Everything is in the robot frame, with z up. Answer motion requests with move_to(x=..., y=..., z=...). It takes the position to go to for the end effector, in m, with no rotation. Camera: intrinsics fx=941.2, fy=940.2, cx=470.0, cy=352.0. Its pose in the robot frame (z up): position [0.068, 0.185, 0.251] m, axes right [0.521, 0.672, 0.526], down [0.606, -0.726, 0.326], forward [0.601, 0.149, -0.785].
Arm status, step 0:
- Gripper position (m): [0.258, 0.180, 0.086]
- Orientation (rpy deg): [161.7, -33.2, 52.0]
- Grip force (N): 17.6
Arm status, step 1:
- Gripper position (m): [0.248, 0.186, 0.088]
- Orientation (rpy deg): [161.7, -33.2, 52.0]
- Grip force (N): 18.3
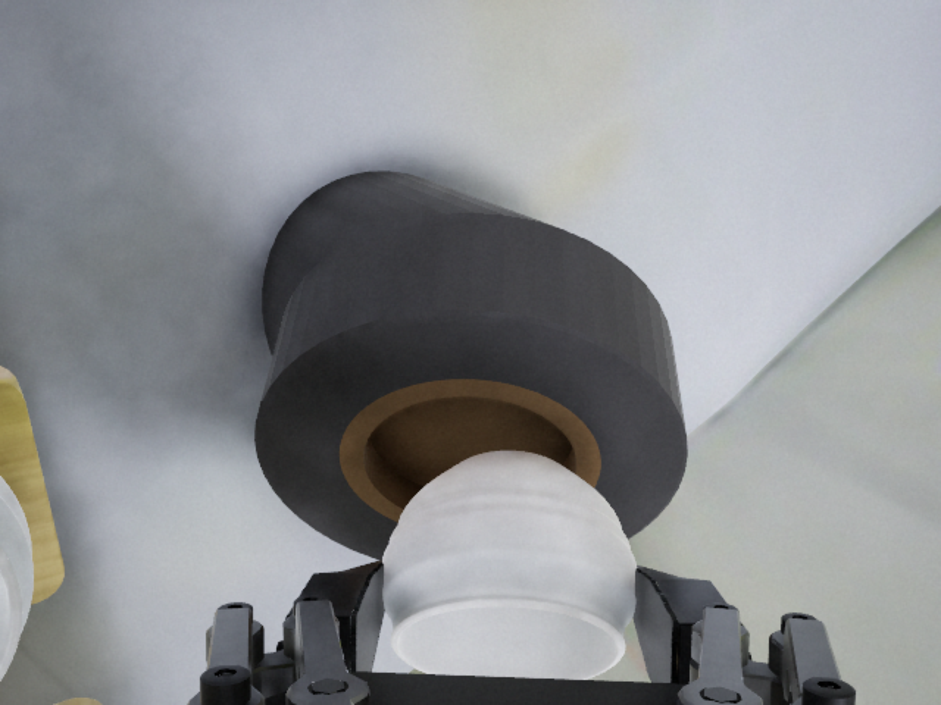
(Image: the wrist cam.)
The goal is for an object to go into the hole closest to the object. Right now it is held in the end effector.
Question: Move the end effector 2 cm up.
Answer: move_to(x=0.248, y=0.186, z=0.108)
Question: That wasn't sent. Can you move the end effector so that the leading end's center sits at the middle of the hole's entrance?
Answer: move_to(x=0.243, y=0.182, z=0.078)
